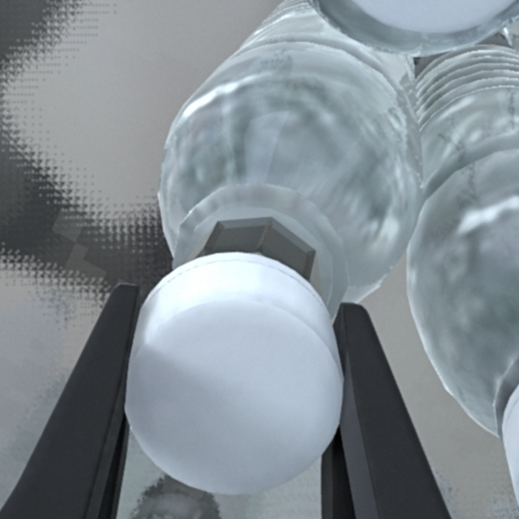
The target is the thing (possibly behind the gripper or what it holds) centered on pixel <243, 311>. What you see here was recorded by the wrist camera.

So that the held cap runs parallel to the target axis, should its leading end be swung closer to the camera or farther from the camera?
Closer
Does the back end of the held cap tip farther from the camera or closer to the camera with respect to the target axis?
Closer
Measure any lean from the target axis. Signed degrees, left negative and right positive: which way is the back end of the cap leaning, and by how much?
+9°
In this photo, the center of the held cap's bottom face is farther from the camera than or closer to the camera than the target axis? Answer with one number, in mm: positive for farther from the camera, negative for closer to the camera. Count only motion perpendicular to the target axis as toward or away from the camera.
0
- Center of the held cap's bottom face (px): (233, 344)
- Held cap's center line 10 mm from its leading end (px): (233, 383)
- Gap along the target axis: 9 mm
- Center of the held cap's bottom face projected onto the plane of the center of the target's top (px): (244, 314)
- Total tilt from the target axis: 11°
